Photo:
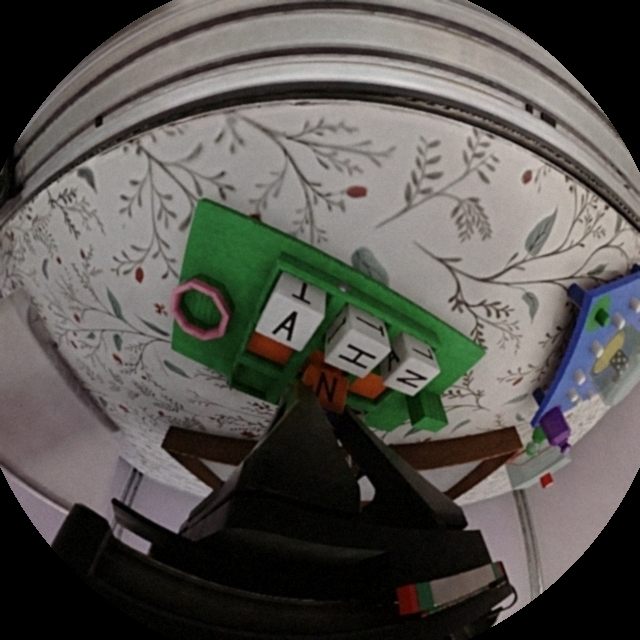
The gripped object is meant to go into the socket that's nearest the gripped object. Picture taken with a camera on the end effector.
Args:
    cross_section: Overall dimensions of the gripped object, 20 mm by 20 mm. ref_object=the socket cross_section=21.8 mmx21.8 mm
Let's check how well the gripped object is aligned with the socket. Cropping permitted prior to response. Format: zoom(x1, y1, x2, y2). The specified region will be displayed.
zoom(290, 320, 390, 420)
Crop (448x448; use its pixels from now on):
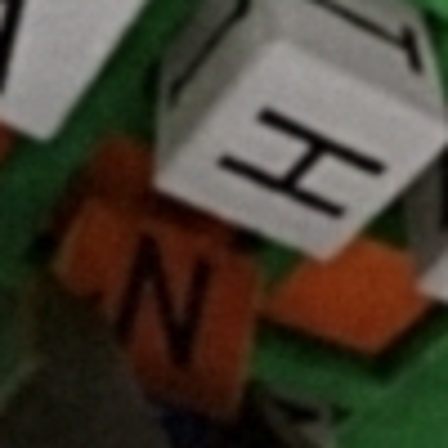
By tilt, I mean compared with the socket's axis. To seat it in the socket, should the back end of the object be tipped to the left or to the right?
right
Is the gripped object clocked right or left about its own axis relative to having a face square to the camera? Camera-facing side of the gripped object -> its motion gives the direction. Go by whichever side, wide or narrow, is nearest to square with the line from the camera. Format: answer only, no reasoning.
right
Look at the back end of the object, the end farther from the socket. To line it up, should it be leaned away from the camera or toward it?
Toward it
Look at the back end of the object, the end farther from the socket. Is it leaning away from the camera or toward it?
Away
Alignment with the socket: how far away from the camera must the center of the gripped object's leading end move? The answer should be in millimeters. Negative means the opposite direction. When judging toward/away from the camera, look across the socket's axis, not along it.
0
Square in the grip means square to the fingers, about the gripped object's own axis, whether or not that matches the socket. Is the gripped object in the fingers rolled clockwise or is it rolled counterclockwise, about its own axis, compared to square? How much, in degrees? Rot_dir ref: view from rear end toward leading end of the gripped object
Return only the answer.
counterclockwise, 13°
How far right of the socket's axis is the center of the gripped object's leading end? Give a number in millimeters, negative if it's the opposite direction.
0
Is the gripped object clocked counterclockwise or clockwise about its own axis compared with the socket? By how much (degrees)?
counterclockwise, 6°
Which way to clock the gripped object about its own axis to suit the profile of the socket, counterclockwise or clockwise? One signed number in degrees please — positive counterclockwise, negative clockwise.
-6
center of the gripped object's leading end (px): [147, 272]
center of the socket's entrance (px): [150, 236]
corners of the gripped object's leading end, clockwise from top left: [94, 186], [269, 259], [193, 345], [37, 282]
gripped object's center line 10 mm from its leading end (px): [128, 345]
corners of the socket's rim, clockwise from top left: [105, 131], [293, 211], [189, 323], [16, 257]
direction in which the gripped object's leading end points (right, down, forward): [0.21, -0.60, 0.77]
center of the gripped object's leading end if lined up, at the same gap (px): [148, 275]
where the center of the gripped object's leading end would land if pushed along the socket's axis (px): [150, 233]
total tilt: 10°
